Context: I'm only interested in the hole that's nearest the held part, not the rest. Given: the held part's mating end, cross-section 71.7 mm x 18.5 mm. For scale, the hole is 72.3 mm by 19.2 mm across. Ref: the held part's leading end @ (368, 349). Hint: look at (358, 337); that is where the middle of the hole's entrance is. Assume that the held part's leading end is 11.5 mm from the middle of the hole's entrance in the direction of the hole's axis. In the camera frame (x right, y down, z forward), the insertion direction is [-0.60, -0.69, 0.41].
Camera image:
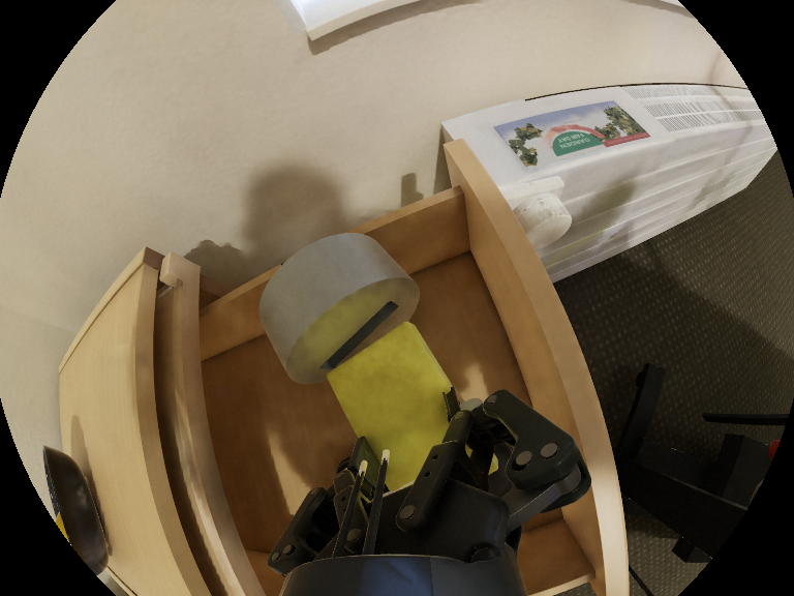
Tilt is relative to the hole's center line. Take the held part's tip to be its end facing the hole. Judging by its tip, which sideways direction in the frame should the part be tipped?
Left

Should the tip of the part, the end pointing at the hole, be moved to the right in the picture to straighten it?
No

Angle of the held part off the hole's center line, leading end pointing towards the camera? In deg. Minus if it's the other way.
5

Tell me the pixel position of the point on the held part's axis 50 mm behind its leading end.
(404, 412)

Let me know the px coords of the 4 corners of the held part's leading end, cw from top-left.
(324, 374), (406, 319), (413, 323), (337, 373)

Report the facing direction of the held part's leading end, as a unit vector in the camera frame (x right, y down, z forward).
[-0.50, -0.79, 0.35]

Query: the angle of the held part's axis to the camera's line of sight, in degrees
75 deg

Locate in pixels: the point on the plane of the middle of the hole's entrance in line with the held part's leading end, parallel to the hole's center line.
(359, 337)
